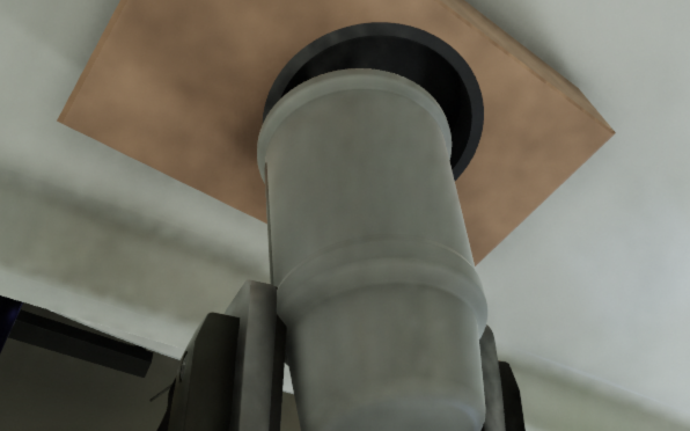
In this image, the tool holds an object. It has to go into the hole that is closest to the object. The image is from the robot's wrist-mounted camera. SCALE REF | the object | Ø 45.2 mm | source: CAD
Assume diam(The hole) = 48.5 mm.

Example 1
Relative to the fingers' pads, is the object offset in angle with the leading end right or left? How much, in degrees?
0°

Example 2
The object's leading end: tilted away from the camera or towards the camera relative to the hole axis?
Towards

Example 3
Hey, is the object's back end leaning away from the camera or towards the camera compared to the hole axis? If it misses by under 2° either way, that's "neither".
Away
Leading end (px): (354, 149)
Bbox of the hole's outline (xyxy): [275, 36, 471, 208]
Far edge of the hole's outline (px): (388, 207)
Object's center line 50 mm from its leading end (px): (379, 326)
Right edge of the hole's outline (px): (472, 110)
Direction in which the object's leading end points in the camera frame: [-0.09, -0.69, 0.72]
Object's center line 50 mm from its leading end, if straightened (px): (380, 301)
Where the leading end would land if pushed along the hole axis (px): (351, 132)
